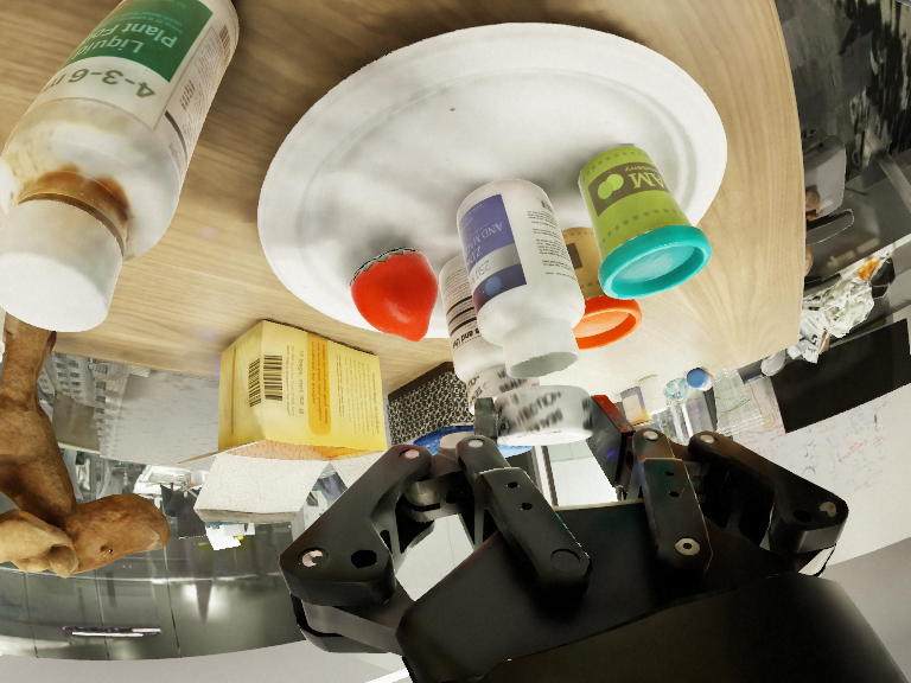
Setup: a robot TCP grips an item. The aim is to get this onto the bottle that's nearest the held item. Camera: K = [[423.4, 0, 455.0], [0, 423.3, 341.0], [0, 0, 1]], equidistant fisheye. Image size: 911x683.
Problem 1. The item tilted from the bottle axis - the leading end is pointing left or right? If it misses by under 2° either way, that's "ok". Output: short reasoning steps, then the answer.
Leading end at [541, 396]
10 mm back along its center line: [543, 420]
If it were straight, that would be at [547, 420]
The difference has a component of 3.7 px left
At about 2.53 px/mm, that's 3.7 / 2.53 = 1.5 mm
Its rear end leans asin(1.5 / 10) = 9° that way, so its leading end points right
Answer: right
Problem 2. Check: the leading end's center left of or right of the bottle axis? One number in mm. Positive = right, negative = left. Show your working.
Leading end at [541, 396], bottle at [544, 366]
Gap along the axis ≈ 11.5 mm
Pushed straight on, it lands at [535, 369]
Its miss has a component of 8.8 px left
Scale that way ≈ 2.46 px/mm
Offset = 8.8 / 2.46 = 3.6 mm
Answer: -3.6
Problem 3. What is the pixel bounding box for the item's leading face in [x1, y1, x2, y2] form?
[494, 383, 588, 406]
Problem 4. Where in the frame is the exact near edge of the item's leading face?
[538, 384]
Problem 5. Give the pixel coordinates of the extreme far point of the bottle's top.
[545, 375]
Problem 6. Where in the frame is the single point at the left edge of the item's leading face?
[495, 399]
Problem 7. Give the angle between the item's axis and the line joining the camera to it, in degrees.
77°
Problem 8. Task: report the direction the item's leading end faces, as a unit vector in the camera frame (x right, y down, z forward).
[-0.01, -0.93, 0.35]
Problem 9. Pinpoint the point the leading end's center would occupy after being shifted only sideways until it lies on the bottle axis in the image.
[550, 393]
